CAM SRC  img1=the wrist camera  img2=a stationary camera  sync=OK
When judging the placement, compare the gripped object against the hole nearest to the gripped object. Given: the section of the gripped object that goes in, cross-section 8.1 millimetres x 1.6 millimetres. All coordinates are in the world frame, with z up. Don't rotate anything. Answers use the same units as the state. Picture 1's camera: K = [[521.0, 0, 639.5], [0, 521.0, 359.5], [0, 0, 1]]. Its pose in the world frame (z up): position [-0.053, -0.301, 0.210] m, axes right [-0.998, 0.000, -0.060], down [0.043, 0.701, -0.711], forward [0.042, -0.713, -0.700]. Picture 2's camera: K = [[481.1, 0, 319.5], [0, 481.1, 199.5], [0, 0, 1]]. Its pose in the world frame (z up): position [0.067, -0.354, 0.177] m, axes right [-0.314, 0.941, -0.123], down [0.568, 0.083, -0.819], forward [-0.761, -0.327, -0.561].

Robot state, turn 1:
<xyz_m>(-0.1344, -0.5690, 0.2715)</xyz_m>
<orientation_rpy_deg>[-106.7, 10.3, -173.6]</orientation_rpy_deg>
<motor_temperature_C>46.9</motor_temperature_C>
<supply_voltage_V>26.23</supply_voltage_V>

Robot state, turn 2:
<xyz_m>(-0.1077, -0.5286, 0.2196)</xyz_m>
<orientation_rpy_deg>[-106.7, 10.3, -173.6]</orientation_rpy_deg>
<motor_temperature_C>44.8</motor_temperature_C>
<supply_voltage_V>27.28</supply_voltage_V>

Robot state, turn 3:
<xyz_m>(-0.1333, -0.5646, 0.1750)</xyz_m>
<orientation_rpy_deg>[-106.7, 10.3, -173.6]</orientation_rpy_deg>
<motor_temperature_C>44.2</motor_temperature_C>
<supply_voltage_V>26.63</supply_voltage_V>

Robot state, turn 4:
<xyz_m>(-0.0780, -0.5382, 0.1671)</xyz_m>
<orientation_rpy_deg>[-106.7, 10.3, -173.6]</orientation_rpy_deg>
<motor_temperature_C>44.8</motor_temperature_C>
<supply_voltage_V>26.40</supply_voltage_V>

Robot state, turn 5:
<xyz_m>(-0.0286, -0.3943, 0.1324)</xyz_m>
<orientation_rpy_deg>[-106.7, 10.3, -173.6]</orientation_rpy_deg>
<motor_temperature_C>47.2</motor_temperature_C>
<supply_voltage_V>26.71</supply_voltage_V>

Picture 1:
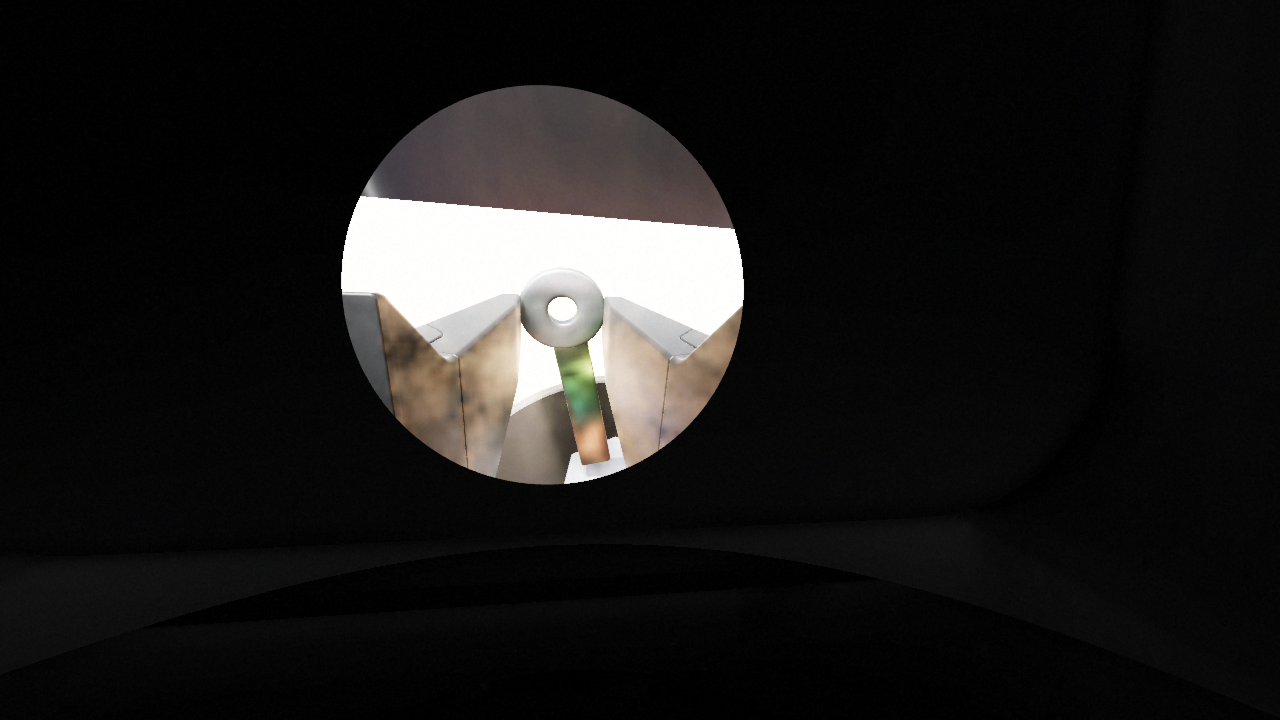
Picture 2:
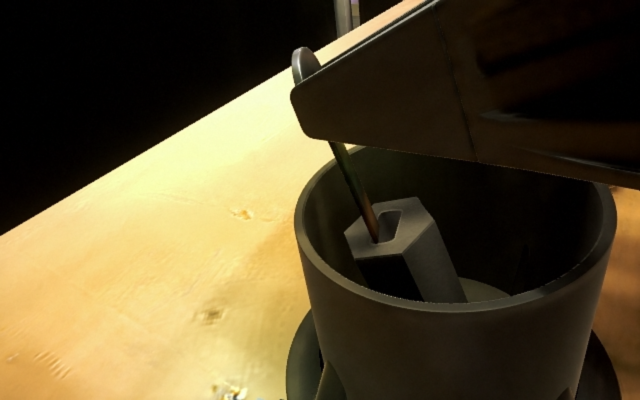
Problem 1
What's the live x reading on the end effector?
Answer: -0.0286

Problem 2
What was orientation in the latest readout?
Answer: [-106.7, 10.3, -173.6]

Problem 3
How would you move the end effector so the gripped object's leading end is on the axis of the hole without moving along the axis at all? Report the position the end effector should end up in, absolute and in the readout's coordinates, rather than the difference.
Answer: (-0.0327, -0.3928, 0.1331)

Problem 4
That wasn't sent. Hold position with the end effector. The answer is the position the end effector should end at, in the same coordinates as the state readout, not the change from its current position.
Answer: (-0.0286, -0.3943, 0.1324)

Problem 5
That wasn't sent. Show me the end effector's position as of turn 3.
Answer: (-0.1333, -0.5646, 0.1750)
